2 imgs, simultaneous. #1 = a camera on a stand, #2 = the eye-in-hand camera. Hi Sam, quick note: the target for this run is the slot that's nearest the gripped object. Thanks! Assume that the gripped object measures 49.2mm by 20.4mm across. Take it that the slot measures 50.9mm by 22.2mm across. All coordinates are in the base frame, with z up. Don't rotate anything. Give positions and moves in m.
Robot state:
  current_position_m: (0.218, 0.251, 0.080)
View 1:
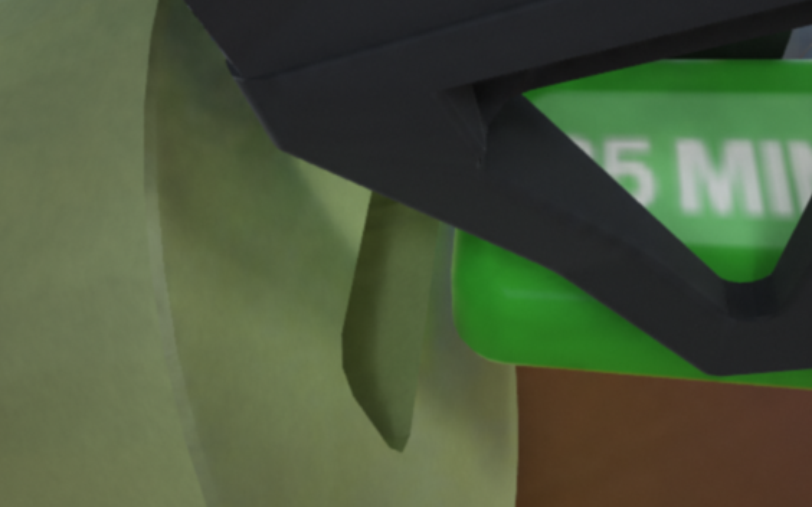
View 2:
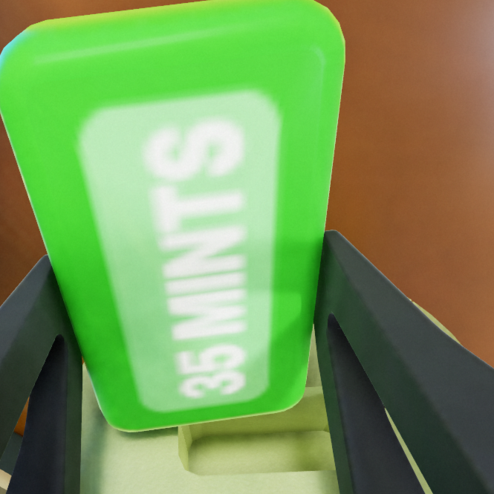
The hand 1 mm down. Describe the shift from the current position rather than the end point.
(0.000, 0.000, -0.001)
